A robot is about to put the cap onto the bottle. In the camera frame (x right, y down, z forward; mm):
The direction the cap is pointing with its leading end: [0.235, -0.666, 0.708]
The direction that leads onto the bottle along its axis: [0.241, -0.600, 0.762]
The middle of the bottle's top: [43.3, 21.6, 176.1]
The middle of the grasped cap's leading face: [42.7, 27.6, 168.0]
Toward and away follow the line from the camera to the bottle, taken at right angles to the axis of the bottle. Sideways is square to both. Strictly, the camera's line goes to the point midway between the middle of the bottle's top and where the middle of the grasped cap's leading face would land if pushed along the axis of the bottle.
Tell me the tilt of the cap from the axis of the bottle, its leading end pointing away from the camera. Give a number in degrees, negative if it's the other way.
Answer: -5
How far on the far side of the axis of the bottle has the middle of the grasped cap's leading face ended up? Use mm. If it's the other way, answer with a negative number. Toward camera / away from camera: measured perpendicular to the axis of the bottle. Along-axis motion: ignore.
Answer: -0.1
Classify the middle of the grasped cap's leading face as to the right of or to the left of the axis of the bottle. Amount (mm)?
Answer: 1.9 mm right
